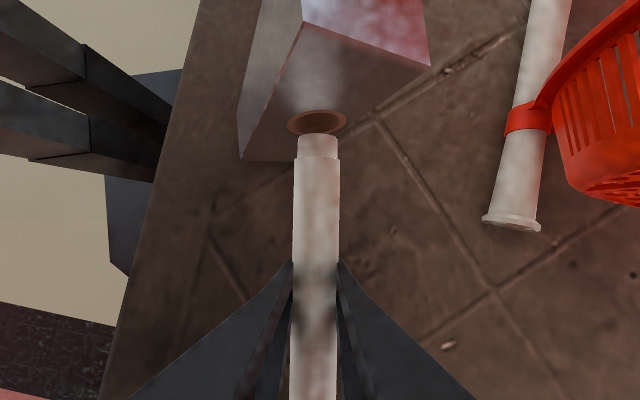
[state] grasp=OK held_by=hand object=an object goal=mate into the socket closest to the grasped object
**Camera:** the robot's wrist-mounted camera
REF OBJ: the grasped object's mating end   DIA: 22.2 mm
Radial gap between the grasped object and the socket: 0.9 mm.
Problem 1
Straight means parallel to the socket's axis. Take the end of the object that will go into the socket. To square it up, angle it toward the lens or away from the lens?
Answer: Away from the lens
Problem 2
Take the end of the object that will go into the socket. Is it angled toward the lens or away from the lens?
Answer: Toward the lens
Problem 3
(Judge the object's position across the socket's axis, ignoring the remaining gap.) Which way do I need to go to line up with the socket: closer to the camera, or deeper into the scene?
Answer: Deeper into the scene.
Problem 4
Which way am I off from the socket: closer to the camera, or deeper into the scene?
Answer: Closer to the camera.
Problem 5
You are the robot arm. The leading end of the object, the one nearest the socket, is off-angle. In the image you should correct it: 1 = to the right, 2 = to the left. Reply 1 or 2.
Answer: 2
